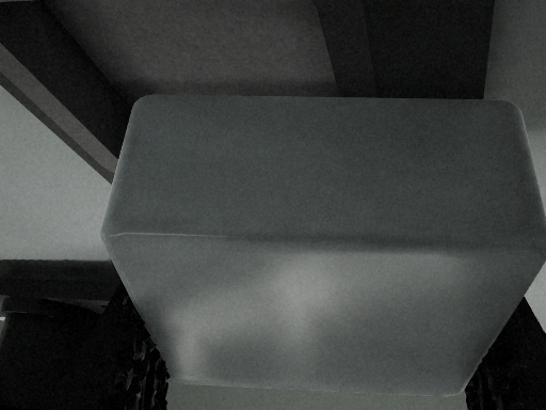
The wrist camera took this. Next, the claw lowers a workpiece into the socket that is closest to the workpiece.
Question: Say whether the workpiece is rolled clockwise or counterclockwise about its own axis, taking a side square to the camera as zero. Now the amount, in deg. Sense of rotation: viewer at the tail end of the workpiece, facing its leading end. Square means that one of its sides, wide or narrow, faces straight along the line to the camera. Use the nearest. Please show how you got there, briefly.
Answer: Across its leading end, its midline runs from (162, 206) to (482, 215)
Square to the camera, that would run from (163, 206) to (482, 214)
So it's rolled about 0°
Answer: 0 degrees
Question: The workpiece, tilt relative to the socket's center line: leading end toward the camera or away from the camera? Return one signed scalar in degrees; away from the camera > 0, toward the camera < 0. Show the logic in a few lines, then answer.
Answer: If it were straight, the workpiece would be seen about 69° from end-on
It's seen about 55° from end-on
Its tail end leans 69 - 55 = 14° toward the camera, so its leading end points away from the camera
Answer: 14
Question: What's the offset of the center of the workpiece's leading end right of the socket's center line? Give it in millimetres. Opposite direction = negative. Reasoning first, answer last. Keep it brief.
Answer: Leading end at (319, 210), socket at (190, 102)
Gap along the axis ≈ 17.8 mm
Pushed straight in, it lands at (331, 127)
Its miss has a component of 143.3 px right
Scale that way ≈ 5.09 px/mm
Offset = 143.3 / 5.09 = 28.2 mm
Answer: 28.2
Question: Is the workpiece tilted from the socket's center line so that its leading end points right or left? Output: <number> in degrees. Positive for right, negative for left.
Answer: -4
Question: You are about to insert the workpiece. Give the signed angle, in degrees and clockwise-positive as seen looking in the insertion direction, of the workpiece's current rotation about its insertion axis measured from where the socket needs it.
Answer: +10°
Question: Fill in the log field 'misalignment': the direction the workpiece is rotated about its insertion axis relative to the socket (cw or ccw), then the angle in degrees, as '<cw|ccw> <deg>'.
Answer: cw 10
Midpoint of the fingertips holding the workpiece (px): (318, 264)
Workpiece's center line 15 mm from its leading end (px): (317, 282)
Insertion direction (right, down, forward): [0.16, -0.92, 0.36]
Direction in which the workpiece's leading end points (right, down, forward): [0.06, -0.82, 0.57]
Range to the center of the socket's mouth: 12.5 cm
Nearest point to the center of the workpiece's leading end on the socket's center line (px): (170, 184)
